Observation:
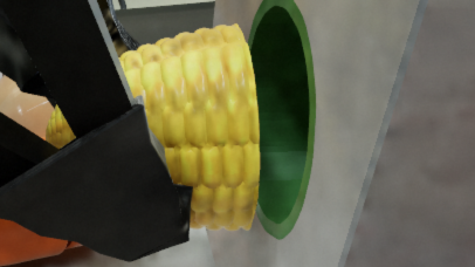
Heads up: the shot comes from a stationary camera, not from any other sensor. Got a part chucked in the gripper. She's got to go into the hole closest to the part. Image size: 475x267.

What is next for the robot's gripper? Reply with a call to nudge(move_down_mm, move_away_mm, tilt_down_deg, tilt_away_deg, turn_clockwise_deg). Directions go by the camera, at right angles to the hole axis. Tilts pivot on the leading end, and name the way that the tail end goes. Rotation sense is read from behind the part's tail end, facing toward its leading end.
nudge(-2.1, -3.7, -2, -5, 0)
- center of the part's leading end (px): x=240, y=127
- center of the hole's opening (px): x=272, y=115
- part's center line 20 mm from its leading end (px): x=140, y=134
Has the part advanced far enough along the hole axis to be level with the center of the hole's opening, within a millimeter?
no
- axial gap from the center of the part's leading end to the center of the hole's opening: 5.4 mm
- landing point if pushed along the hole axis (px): x=267, y=126
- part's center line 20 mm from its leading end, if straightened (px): x=140, y=129
